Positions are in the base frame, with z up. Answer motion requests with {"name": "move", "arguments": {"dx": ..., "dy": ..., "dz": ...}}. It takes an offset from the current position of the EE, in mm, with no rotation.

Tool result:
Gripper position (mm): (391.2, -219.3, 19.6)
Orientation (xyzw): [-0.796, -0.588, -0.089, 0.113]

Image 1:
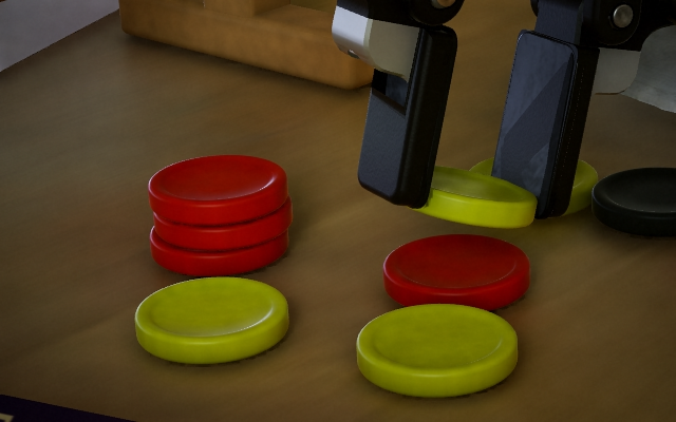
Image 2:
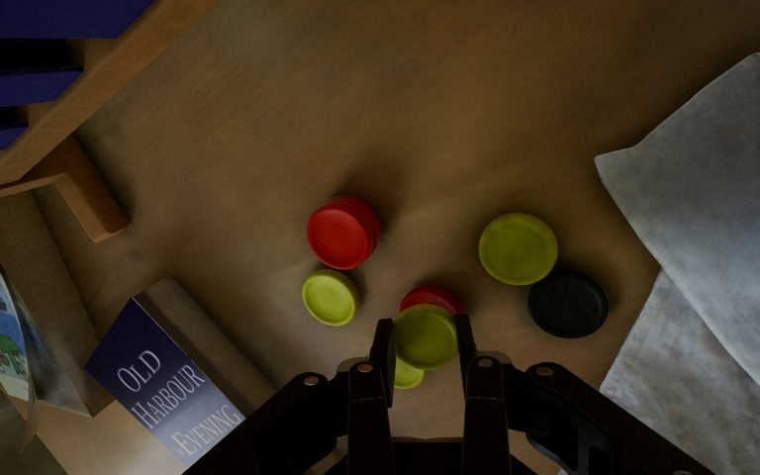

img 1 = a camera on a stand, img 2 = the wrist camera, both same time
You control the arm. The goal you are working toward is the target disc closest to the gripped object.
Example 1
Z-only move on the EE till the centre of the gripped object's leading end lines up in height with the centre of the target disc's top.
{"name": "move", "arguments": {"dx": 0.0, "dy": 0.0, "dz": -12.2}}
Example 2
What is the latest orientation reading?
[-0.796, -0.588, -0.089, 0.113]
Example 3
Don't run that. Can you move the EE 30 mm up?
{"name": "move", "arguments": {"dx": 0.0, "dy": 0.0, "dz": 30.0}}
